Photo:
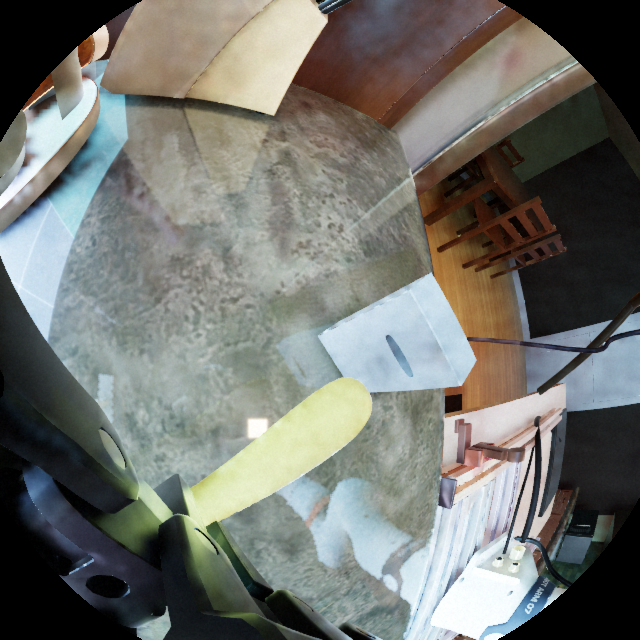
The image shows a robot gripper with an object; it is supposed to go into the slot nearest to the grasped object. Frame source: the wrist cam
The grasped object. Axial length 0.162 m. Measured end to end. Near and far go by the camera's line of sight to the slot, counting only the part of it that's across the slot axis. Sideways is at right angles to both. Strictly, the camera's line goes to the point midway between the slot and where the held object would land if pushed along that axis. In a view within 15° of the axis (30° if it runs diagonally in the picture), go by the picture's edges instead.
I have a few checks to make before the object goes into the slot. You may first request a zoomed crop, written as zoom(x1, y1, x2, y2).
zoom(210, 260, 470, 520)
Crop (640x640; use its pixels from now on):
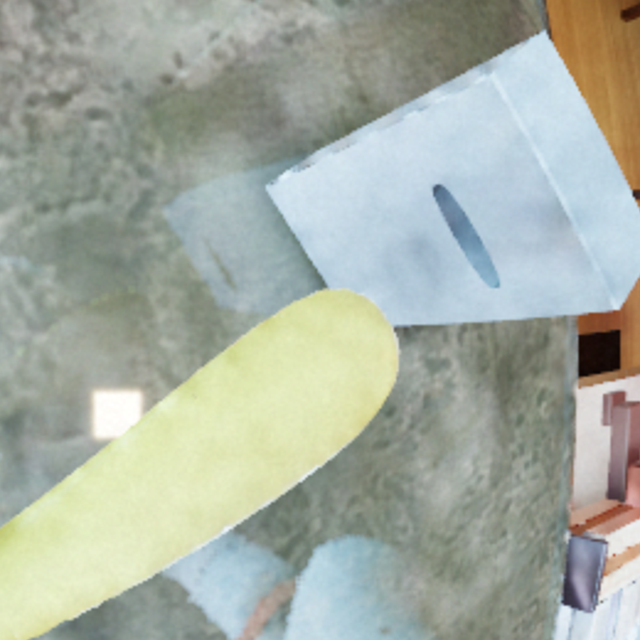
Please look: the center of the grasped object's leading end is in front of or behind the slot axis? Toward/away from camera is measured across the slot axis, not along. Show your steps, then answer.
Leading end at [385, 317], slot at [467, 238]
Gap along the axis ≈ 26.0 mm
Pushed straight in, it lands at [479, 226]
Its miss has a component of 16.3 px toward the viewer
Scale that way ≈ 3.54 px/mm
Offset = 16.3 / 3.54 = 4.6 mm
So: In front
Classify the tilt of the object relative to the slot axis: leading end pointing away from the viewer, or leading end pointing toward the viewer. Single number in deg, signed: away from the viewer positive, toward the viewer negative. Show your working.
If it were straight, the object would be seen about 62° from end-on
It's seen about 59° from end-on
Its tail end leans 62 - 59 = 3° toward the viewer, so its leading end points away from the viewer
So: 3
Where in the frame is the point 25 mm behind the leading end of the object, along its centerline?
[265, 421]
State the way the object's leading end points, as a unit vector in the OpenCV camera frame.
[0.73, -0.44, 0.53]
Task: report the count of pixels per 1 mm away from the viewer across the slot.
3.4
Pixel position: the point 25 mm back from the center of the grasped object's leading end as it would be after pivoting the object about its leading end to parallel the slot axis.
[264, 423]
